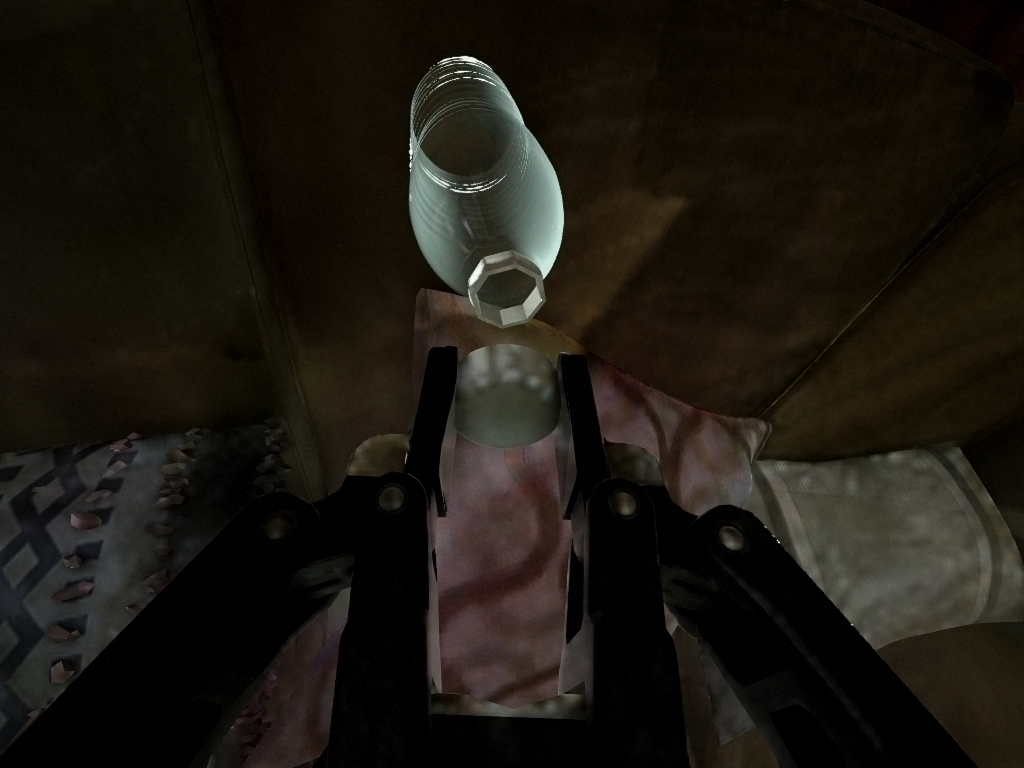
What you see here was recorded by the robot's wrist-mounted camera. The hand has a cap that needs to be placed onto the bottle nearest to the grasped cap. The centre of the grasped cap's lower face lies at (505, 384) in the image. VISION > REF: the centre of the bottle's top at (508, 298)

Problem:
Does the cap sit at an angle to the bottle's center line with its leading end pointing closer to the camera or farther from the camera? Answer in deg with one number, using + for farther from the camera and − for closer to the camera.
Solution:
2
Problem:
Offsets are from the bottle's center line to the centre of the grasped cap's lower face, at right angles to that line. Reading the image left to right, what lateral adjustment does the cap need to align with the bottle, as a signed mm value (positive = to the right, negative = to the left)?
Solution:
+6.3 mm
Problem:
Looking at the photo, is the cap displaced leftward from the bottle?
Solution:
Yes
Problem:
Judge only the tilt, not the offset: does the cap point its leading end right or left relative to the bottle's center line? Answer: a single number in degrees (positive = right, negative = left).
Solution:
7
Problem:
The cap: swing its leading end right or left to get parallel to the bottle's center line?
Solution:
left
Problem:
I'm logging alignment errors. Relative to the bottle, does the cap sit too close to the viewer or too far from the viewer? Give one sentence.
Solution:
It sits too far from the viewer.
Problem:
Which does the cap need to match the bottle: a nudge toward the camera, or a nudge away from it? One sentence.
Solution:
It needs a nudge toward the camera.
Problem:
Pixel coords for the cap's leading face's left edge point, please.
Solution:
(452, 390)
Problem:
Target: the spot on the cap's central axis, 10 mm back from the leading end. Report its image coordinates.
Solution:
(505, 412)
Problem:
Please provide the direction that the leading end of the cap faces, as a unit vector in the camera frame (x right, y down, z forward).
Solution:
[-0.01, -0.73, 0.69]
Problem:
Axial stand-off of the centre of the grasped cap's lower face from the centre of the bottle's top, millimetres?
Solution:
32.5 mm
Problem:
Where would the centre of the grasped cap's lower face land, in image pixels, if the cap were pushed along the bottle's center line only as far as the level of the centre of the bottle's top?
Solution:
(491, 311)
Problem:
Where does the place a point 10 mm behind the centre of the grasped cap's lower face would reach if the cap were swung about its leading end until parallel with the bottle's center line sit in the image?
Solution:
(510, 412)
